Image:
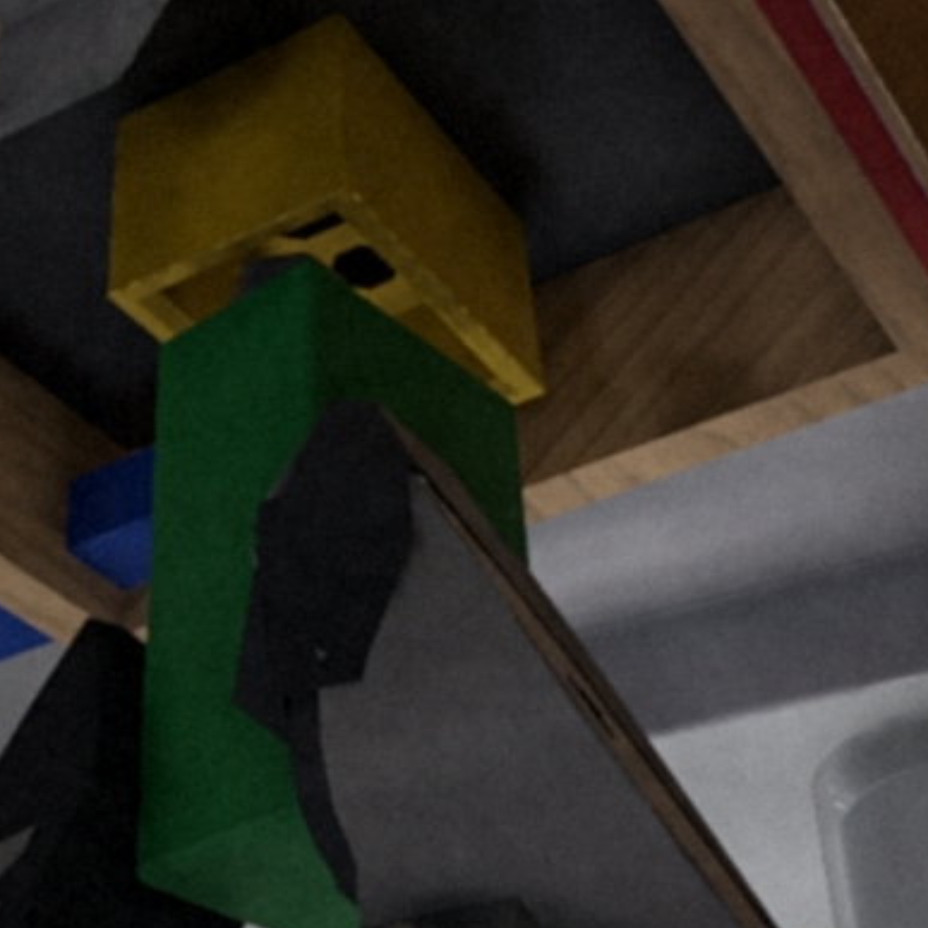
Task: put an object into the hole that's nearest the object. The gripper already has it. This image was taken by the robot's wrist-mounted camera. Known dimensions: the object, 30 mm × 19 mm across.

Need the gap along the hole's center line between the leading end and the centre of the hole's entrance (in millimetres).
3.1
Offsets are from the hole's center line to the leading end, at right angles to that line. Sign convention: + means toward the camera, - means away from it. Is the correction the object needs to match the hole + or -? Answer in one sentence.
The correction is -.
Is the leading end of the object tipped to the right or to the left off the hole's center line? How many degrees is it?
1° right
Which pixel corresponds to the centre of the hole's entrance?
(334, 347)
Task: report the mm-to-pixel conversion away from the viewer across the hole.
6.2
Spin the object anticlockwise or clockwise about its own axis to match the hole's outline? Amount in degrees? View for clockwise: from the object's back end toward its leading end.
9° clockwise
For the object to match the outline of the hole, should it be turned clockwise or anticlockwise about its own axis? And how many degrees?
9° clockwise
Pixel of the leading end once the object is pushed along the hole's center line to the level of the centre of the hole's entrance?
(327, 285)
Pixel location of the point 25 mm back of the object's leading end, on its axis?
(334, 542)
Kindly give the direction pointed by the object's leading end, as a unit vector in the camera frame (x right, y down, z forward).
[-0.03, -0.77, 0.64]
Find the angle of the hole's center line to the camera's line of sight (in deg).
53
